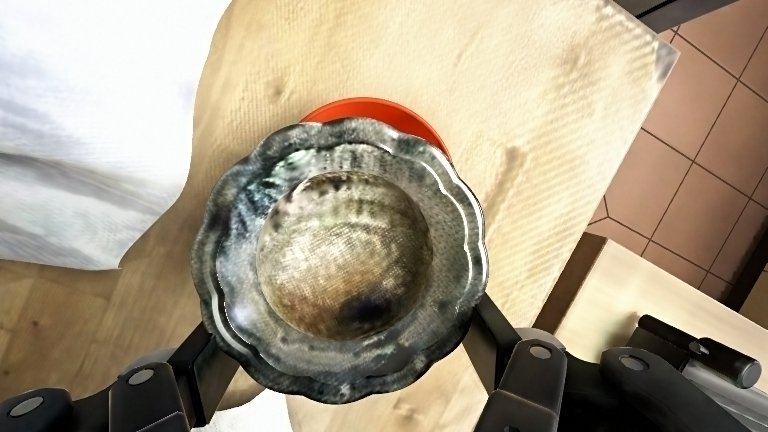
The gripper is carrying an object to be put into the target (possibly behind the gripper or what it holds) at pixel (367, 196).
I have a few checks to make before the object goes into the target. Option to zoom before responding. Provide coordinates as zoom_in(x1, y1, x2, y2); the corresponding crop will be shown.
zoom_in(120, 0, 550, 430)
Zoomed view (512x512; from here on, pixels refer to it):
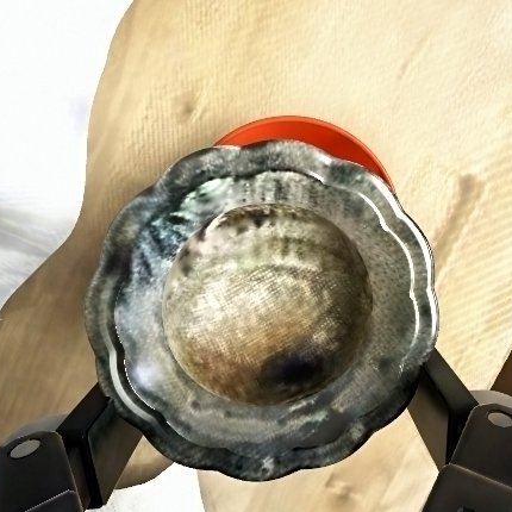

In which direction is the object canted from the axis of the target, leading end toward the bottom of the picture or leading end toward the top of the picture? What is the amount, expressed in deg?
1° down

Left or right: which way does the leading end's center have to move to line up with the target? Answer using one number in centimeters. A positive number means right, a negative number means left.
0.8

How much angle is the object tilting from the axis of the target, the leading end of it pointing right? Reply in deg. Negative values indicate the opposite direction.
1

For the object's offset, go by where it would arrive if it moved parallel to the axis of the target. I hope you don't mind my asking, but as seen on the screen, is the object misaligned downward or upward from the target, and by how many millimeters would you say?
Downward, 20 mm
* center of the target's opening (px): [294, 234]
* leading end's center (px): [270, 293]
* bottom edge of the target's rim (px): [295, 337]
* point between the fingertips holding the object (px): [281, 355]
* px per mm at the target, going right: 3.0
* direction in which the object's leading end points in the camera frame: [-0.14, -0.14, 0.98]
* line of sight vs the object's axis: 14°

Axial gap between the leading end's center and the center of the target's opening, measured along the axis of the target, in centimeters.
Hard to tell from nearly end-on: about 0 to 0.7 cm. A side view would help.
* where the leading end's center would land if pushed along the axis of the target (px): [269, 292]
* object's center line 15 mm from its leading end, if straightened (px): [272, 306]
